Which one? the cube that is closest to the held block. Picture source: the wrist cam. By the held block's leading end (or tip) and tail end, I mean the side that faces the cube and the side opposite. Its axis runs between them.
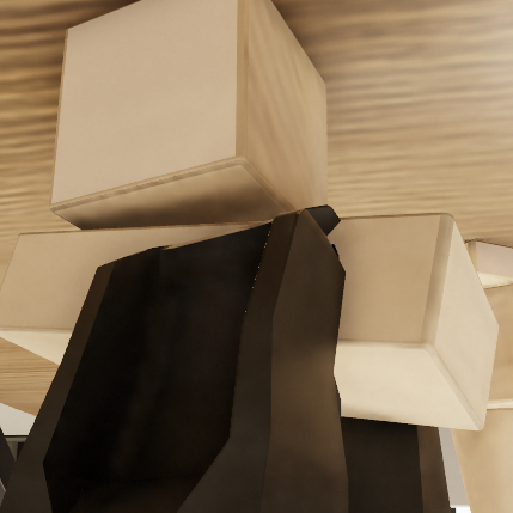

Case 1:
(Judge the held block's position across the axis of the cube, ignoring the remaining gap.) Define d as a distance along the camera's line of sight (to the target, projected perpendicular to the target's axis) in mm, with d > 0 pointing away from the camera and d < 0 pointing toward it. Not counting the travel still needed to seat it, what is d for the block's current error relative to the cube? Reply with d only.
-5.2

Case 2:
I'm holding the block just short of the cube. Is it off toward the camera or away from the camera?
It's off toward the camera.

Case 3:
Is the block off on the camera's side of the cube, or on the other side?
the camera's side

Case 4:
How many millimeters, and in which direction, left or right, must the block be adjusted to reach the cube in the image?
7.7 mm, left

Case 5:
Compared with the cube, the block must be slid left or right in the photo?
Left

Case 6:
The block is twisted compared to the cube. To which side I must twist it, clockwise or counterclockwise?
Clockwise

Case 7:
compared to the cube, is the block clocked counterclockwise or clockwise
counterclockwise

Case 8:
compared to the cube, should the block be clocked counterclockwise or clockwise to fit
clockwise

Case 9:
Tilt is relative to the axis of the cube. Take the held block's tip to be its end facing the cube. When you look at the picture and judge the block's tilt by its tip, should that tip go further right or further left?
The tip should go further left.
